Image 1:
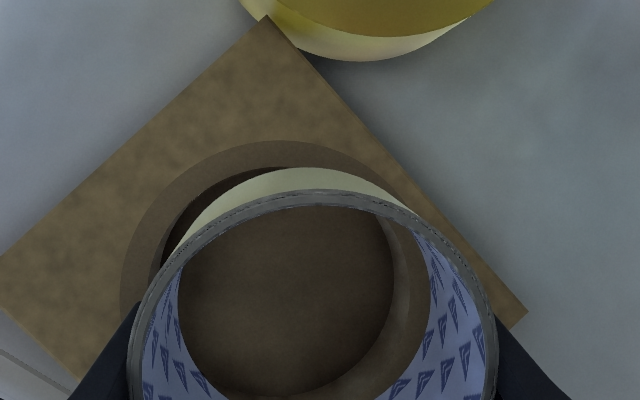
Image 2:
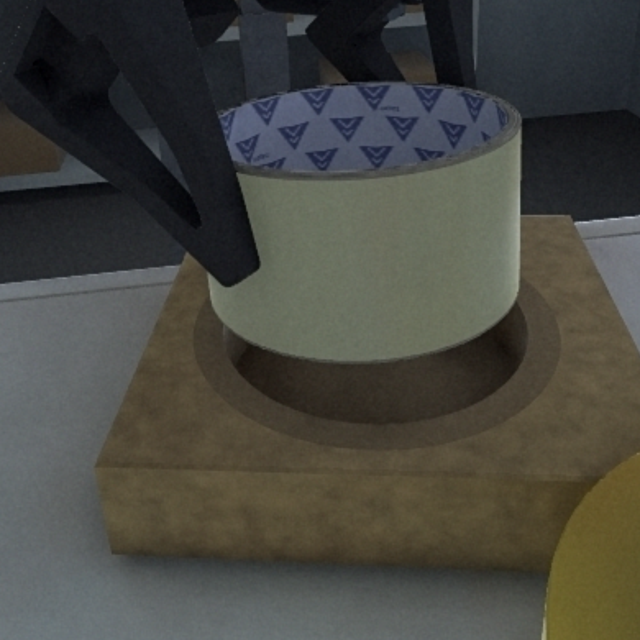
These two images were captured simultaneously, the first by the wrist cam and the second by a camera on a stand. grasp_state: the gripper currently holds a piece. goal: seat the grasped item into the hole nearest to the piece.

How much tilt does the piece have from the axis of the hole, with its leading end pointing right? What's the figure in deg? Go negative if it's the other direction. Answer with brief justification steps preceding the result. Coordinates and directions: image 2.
Leading end at (361, 278)
30 mm back along its center line: (355, 175)
If it were straight, that would be at (360, 179)
The difference has a component of 4.4 px left
At about 3.87 px/mm, that's 4.4 / 3.87 = 1.1 mm
Its tail end leans asin(1.1 / 30) = 2° that way, so its leading end points right
Final answer: 2

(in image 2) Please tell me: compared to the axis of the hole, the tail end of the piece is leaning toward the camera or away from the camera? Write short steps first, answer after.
Leading end at (361, 278)
30 mm back along its center line: (355, 175)
If it were straight, that would be at (360, 179)
The difference has a component of 3.7 px away from the camera
At about 1.6 px/mm, that's 3.7 / 1.6 = 2.3 mm
Its tail end leans asin(2.3 / 30) = 4° that way, so its leading end points toward the camera
Final answer: Away

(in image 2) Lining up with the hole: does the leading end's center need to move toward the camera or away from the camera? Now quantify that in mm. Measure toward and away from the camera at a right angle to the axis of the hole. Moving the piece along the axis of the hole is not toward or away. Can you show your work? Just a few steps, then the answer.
Image 2: leading end at (361, 278), hole at (372, 318)
Image 1: leading end at (306, 304), hole at (281, 298)
Let g be the gap along the axis, d the offset away from image 2's camera, and s the offset to the right in image 2
s ≈ -2.8 mm
In image 2 it looks 10.6 mm out along the axis: 0.82 g + 0.57 d = 10.6
In image 1 it looks 7.0 mm across the axis (right is positive): -0.83 d - 0.56 s = 7.0
Solving: g = 17.5 mm, d = -6.5 mm
Final answer: Away, 6.5 mm

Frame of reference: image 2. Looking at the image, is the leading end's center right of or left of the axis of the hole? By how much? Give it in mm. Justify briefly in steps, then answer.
Leading end at (361, 278), hole at (372, 318)
Gap along the axis ≈ 17.5 mm
Pushed straight in, it lands at (362, 332)
Its miss has a component of 9.7 px left
Scale that way ≈ 3.51 px/mm
Offset = 9.7 / 3.51 = 2.8 mm
Final answer: Left, 2.8 mm
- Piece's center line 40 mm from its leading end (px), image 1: (316, 364)
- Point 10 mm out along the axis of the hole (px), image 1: (283, 306)
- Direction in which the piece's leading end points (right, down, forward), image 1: [-0.08, -0.16, 0.98]
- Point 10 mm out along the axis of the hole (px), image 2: (372, 289)
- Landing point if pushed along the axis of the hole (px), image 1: (301, 290)
